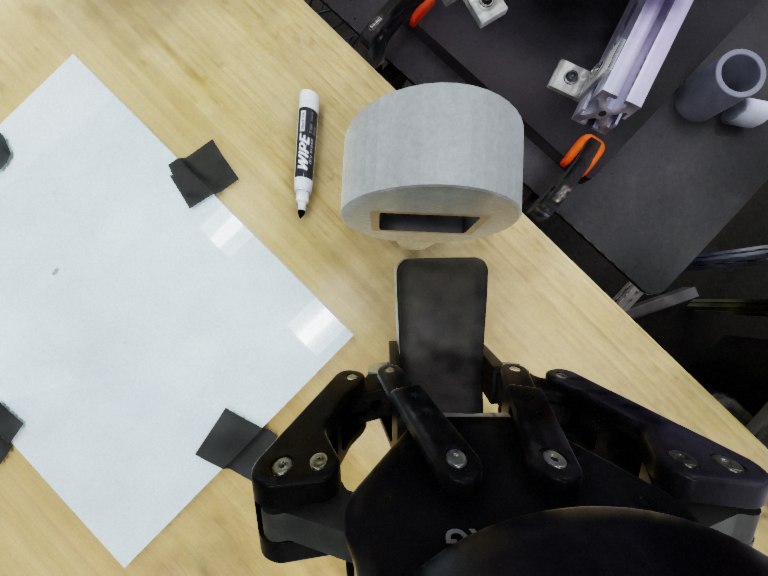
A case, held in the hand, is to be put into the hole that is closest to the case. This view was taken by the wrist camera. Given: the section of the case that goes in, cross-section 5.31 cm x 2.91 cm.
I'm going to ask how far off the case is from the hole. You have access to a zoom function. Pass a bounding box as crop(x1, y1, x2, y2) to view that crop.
crop(280, 120, 570, 410)
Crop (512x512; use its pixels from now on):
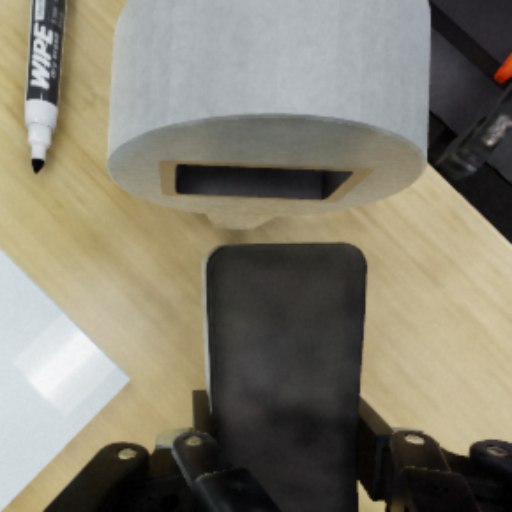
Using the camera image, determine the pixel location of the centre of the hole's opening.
(256,184)
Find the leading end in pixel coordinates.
(278,242)
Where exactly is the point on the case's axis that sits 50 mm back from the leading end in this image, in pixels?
(277,383)
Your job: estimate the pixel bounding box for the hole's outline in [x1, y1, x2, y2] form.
[172, 163, 358, 200]
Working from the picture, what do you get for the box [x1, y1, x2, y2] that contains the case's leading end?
[213, 239, 351, 244]
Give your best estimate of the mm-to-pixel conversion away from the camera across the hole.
0.9
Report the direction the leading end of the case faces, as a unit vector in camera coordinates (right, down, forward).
[-0.01, -1.00, -0.09]
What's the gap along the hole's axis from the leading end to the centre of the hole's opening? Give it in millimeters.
20.4 mm
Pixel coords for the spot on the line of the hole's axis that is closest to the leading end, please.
(254,241)
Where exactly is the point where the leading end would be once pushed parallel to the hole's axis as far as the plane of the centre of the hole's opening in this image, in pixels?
(280,183)
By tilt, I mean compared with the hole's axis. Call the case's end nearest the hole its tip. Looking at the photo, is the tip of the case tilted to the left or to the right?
To the left.
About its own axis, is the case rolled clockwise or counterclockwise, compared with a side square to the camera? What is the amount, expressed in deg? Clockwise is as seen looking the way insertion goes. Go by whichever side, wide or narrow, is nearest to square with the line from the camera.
Clockwise, 11°
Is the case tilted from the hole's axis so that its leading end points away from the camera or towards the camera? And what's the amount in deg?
Towards, 8°
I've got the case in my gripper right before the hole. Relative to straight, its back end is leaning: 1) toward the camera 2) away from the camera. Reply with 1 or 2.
2
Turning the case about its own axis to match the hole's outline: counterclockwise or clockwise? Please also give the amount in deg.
0°
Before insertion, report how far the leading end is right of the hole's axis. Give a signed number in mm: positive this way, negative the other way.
+8.3
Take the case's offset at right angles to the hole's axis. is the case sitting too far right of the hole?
yes
